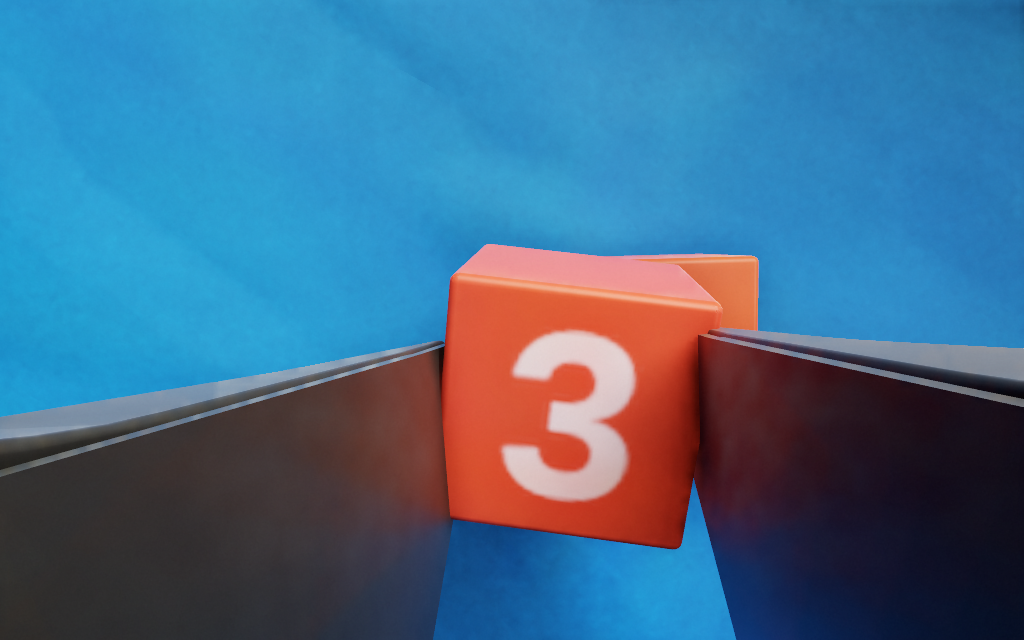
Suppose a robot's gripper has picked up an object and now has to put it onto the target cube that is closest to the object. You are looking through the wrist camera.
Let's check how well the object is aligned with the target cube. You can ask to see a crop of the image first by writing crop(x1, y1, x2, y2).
crop(380, 60, 960, 640)
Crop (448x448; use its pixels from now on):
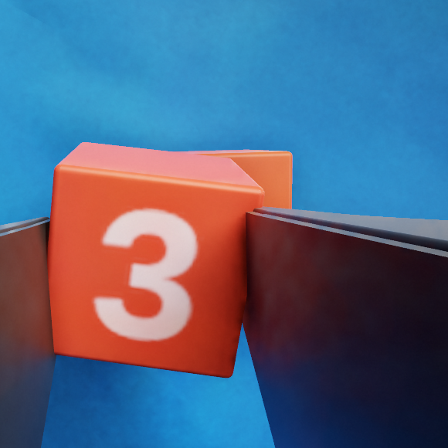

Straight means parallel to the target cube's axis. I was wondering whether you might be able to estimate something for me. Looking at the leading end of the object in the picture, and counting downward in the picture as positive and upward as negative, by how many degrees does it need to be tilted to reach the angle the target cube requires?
+6.5°

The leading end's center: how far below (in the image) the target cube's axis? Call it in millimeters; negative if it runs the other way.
-1.1

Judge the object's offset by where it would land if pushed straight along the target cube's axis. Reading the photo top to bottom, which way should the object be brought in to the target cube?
Toward the bottom

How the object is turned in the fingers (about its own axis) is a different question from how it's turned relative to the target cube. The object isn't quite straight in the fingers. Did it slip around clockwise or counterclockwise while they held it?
It slipped around clockwise, 10.5 degrees.

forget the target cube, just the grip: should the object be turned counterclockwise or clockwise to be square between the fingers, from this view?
counterclockwise

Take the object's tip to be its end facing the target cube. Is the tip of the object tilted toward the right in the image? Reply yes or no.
yes

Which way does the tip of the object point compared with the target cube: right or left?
Right

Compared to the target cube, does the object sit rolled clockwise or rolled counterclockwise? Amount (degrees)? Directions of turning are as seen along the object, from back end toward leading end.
7.5° clockwise

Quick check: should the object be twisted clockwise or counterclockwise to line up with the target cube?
counterclockwise

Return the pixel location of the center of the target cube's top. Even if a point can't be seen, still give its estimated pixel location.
(224, 223)

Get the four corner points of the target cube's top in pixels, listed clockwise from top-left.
(152, 154), (294, 150), (292, 289), (154, 294)

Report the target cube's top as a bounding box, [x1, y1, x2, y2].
[152, 150, 294, 294]

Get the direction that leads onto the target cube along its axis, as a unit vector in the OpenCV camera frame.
[-0.04, -0.11, 0.99]

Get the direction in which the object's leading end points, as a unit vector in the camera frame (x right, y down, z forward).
[0.09, -0.22, 0.97]

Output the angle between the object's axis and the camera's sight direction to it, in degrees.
15.3

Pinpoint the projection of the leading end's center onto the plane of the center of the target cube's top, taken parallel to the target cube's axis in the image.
(143, 218)

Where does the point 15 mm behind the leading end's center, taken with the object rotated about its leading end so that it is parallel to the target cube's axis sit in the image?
(157, 236)

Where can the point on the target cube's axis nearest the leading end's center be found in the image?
(231, 227)
